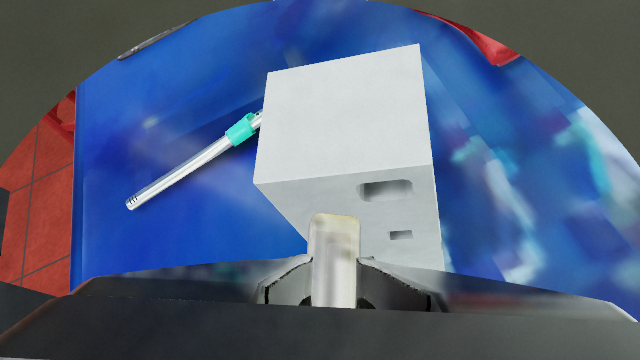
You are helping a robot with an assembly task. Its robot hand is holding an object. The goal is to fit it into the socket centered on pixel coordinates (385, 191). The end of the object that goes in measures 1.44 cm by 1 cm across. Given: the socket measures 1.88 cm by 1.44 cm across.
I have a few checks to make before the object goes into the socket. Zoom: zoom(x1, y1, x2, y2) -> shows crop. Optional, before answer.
zoom(150, 50, 460, 360)
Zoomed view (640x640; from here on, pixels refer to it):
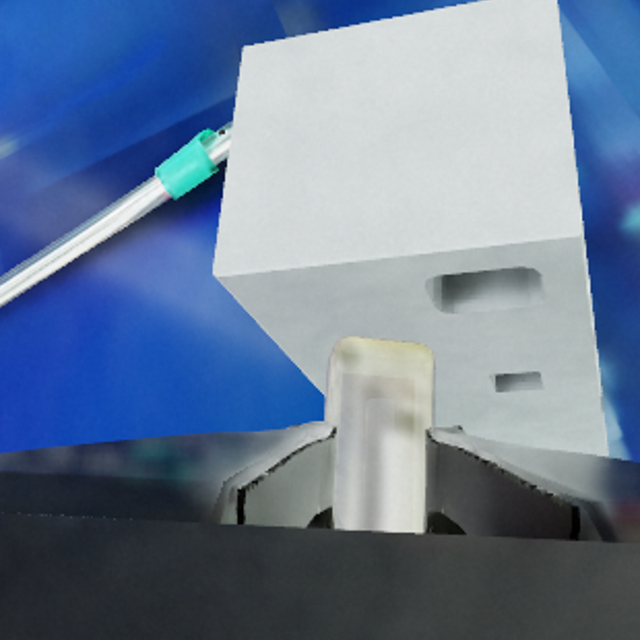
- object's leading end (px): (380, 346)
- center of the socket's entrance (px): (485, 291)
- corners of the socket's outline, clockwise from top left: (420, 277), (539, 264), (547, 305), (438, 315)
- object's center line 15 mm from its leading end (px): (377, 450)
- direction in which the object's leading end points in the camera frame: [0.05, -0.91, 0.42]
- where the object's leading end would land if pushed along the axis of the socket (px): (383, 250)
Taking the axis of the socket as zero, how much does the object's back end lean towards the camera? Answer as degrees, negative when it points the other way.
-4
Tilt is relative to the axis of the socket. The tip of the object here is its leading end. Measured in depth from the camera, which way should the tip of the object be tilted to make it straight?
Away from the camera
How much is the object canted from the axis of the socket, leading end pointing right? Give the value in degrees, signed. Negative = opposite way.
1
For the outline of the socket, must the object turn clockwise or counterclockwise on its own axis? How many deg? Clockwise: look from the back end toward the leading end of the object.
26 degrees counterclockwise
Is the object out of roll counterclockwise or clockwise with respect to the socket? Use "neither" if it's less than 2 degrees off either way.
clockwise
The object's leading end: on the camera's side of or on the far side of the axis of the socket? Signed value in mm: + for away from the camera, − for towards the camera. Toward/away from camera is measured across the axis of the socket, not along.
-14.0
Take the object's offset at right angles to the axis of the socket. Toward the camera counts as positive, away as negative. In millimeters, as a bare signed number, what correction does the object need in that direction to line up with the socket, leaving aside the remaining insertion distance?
-14.0
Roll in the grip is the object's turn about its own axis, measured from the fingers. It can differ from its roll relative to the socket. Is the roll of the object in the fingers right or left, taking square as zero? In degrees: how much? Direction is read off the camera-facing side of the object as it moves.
9 degrees right
